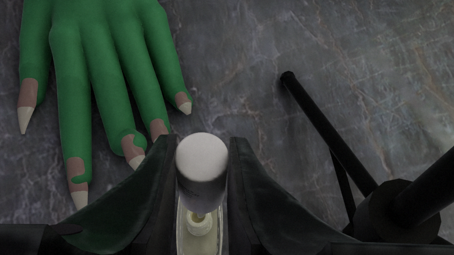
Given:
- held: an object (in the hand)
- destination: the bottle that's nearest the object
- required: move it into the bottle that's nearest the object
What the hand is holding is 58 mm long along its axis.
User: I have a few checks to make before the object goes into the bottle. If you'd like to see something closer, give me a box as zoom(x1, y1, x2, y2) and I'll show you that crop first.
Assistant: zoom(170, 155, 270, 255)
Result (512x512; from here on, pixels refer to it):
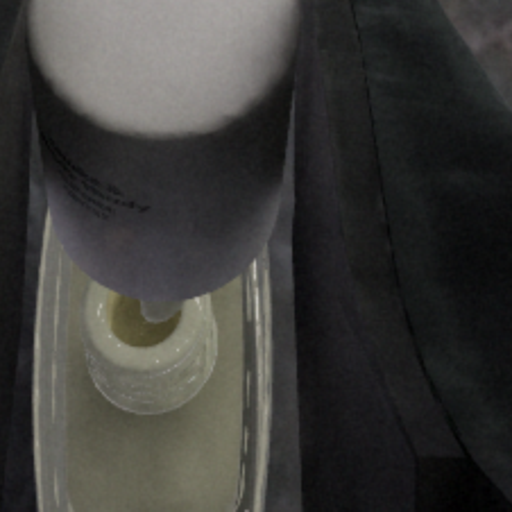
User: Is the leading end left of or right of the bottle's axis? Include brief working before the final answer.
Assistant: Leading end at (165, 306), bottle at (144, 306)
Gap along the axis ≈ 20.0 mm
Pushed straight in, it lands at (169, 366)
Its miss has a component of 26.5 px right
Scale that way ≈ 11.85 px/mm
Offset = 26.5 / 11.85 = 2.2 mm
Answer: Right
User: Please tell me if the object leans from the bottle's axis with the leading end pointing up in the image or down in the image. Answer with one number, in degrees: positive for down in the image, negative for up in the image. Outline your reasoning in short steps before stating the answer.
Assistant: Leading end at (165, 306)
50 mm back along its center line: (163, 59)
If it were straight, that would be at (150, 87)
The difference has a component of 28.2 px up in the image
At about 16.29 px/mm, that's 28.2 / 16.29 = 1.7 mm
Its upper end leans asin(1.7 / 50) = 2° that way, so its leading end points down in the image
Answer: 2
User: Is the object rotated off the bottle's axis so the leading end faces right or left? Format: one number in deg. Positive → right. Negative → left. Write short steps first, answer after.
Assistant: Leading end at (165, 306)
50 mm back along its center line: (163, 59)
If it were straight, that would be at (150, 87)
The difference has a component of 12.3 px right
At about 17.26 px/mm, that's 12.3 / 17.26 = 0.7 mm
Its upper end leans asin(0.7 / 50) = 1° that way, so its leading end points left
Answer: -1
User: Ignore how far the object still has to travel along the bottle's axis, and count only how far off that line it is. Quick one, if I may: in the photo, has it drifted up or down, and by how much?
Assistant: Down, 5.1 mm
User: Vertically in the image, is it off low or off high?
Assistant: Low
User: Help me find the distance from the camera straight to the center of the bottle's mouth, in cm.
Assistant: 21.0 cm
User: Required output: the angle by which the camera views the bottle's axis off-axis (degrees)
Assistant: 14 deg
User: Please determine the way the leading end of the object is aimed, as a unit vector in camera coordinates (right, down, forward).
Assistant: [-0.04, 0.45, 0.89]
